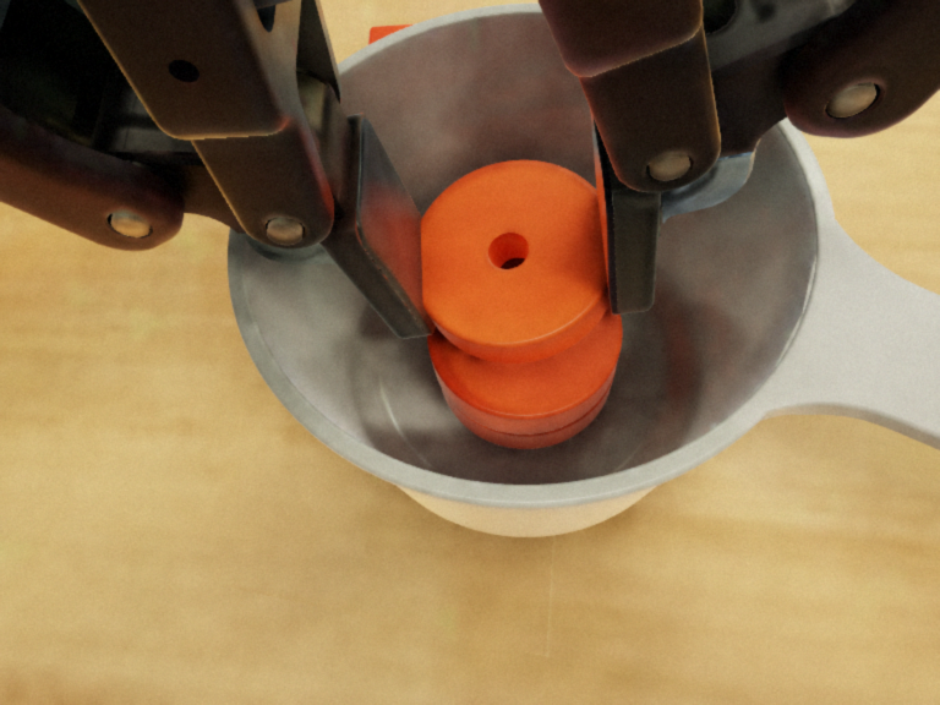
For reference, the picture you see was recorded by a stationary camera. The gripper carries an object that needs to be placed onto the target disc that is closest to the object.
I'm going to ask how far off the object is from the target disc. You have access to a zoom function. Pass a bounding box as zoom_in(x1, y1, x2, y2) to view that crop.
zoom_in(300, 80, 710, 490)
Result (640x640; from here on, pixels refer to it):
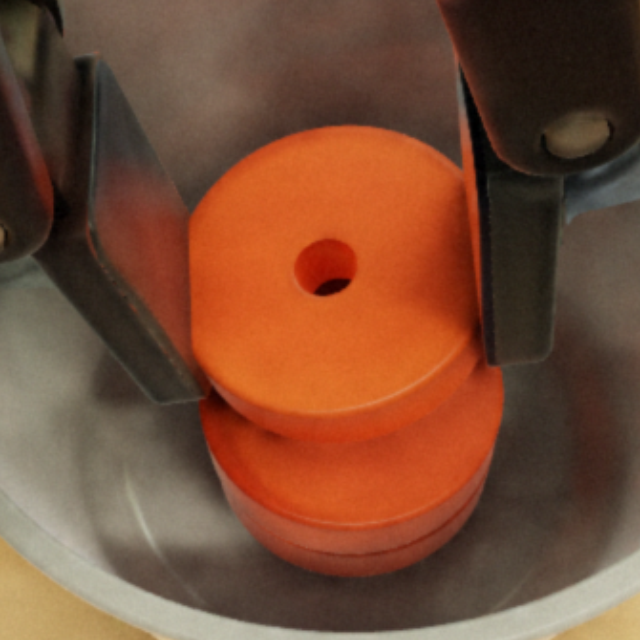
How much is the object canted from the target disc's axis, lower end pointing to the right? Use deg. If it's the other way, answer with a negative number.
8
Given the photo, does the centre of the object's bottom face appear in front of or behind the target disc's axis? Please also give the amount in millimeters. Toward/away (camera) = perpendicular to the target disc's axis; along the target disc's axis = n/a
9 mm behind
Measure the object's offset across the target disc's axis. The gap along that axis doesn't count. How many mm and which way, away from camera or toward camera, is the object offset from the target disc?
9 mm away from the camera.
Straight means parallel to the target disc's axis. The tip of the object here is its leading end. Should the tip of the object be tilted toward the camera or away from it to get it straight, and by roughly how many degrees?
Toward the camera, 5°
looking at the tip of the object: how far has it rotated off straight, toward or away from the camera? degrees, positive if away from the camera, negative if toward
+5°
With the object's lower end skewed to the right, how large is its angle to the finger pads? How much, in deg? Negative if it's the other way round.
0
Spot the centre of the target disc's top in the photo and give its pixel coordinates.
(349, 384)
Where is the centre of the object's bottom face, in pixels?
(341, 301)
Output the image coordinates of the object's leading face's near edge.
(345, 445)
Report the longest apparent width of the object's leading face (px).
308
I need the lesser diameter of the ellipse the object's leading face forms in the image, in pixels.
270
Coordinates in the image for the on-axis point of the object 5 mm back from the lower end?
(334, 282)
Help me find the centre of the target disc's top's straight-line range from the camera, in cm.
13.0 cm
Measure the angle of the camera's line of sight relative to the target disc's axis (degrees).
27
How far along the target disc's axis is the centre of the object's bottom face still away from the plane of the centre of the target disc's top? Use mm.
4 mm
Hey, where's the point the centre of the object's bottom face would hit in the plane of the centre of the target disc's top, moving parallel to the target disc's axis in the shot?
(341, 320)
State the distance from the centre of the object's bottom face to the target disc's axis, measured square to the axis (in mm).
9
